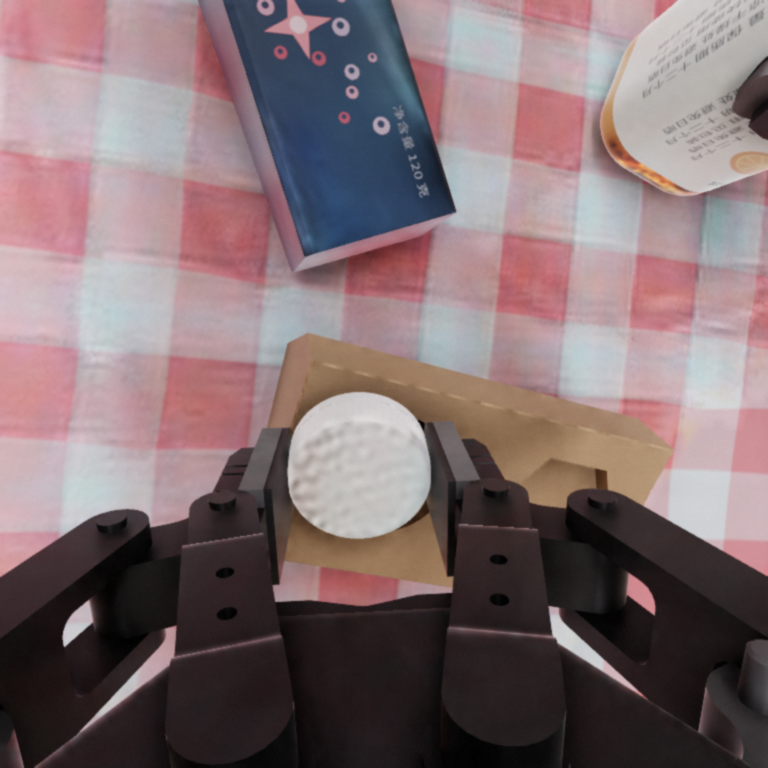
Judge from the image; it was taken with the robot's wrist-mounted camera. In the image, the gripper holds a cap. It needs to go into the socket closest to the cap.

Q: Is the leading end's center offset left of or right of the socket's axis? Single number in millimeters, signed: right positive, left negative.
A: -4.9
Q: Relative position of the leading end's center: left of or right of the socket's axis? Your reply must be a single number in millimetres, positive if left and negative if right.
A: +4.9
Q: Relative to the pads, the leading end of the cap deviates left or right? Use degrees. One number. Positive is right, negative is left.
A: 0.0
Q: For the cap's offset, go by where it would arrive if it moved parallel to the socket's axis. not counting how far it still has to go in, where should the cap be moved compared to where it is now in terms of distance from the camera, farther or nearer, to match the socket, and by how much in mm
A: farther, 12.0 mm
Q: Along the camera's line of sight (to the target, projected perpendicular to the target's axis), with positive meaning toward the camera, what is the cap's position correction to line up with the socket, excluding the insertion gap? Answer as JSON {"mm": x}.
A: {"mm": -12.0}
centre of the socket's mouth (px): (383, 475)
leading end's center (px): (358, 453)
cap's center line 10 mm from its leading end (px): (359, 474)
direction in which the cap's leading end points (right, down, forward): [-0.06, -0.41, 0.91]
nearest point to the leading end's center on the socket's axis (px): (386, 486)
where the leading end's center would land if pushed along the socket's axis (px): (356, 443)
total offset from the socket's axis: 13.0 mm
